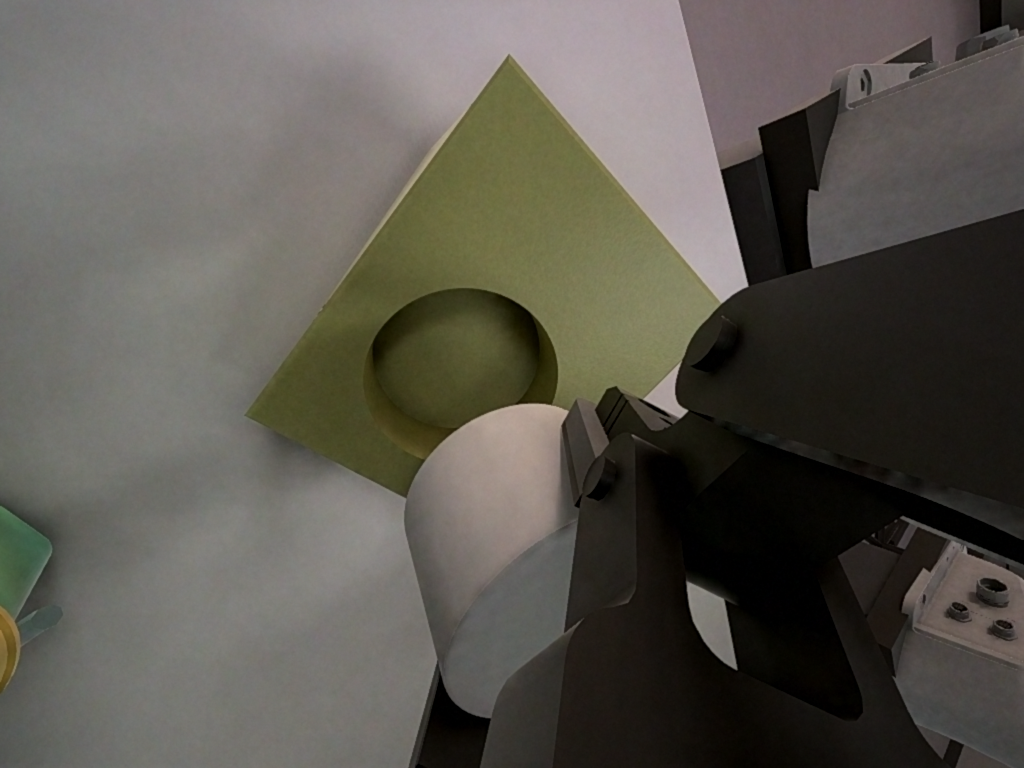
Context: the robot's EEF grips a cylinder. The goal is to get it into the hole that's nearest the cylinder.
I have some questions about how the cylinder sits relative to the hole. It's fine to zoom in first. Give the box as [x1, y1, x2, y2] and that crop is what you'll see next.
[280, 270, 730, 720]
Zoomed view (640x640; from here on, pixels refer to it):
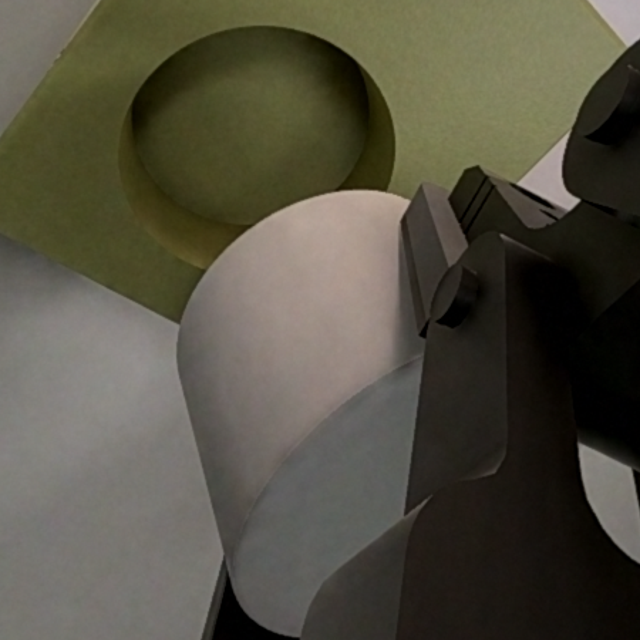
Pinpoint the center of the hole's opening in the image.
(263, 163)
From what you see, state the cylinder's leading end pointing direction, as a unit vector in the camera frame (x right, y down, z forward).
[-0.39, -0.42, 0.82]
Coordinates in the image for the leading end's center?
(325, 319)
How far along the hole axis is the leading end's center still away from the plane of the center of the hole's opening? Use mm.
23.0 mm
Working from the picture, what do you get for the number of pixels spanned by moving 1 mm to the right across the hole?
5.1
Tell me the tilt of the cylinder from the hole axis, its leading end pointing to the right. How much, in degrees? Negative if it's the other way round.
-12
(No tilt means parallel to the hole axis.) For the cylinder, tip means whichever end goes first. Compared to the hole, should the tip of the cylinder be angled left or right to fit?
Right.
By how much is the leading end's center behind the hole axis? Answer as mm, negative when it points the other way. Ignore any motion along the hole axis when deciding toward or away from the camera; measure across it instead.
+22.5
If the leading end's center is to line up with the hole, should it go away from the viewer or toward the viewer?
Toward
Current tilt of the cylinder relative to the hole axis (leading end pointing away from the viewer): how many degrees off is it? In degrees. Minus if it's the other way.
-4
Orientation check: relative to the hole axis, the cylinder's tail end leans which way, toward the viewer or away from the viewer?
Away
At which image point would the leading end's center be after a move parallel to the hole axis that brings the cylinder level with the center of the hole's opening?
(306, 249)
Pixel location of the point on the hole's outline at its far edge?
(290, 272)
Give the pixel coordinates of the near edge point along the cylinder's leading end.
(300, 197)
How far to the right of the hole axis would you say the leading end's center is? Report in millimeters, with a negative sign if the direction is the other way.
+4.6
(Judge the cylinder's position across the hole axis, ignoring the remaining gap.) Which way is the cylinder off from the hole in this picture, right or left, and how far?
Right, 4.6 mm
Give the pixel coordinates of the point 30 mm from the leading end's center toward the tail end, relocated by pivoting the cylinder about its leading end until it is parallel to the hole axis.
(364, 462)
